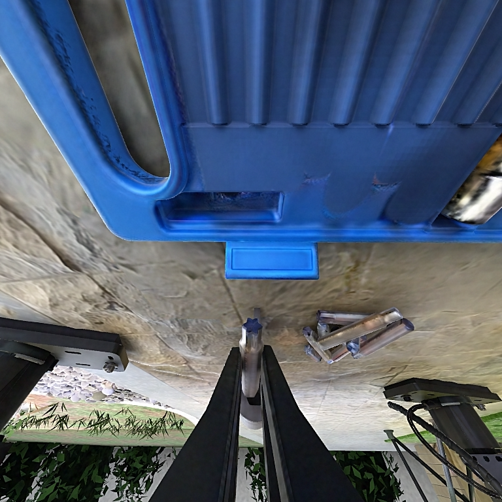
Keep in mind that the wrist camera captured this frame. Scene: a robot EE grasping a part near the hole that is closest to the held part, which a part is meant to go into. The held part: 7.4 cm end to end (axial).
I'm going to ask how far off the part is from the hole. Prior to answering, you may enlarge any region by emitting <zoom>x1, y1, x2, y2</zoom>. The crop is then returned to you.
<zoom>180, 330, 280, 430</zoom>
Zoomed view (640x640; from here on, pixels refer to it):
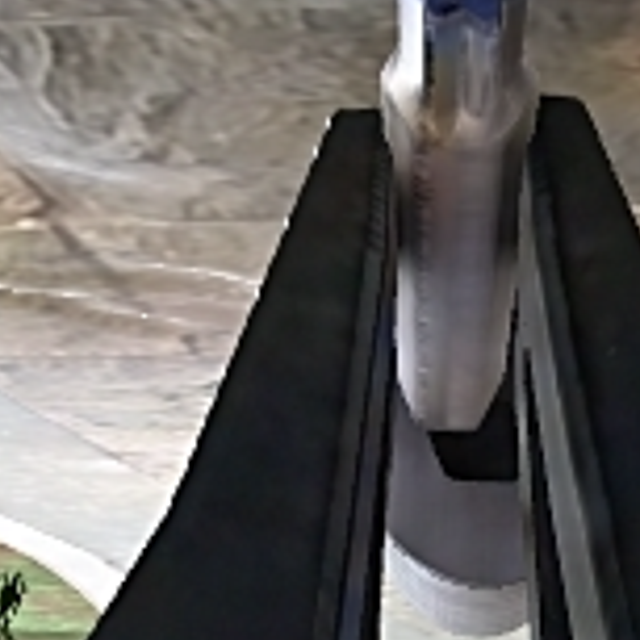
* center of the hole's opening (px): (483, 401)
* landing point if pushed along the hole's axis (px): (449, 376)
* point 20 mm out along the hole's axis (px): (486, 348)
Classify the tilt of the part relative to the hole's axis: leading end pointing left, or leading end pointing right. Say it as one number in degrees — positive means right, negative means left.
-1
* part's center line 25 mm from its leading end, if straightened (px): (447, 299)
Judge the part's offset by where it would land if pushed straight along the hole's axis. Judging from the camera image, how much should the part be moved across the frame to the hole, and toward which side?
3 mm toward the right
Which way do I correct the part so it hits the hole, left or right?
right
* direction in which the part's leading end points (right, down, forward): [-0.02, 0.80, 0.60]
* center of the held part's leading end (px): (449, 372)
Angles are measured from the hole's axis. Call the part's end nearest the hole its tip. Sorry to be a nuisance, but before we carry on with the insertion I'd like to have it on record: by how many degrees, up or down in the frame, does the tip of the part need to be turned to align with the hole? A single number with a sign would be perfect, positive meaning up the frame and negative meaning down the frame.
+4°
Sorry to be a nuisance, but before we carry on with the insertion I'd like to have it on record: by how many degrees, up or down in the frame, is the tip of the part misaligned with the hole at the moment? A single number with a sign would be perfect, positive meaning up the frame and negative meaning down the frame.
-4°
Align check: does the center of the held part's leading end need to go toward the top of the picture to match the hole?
no
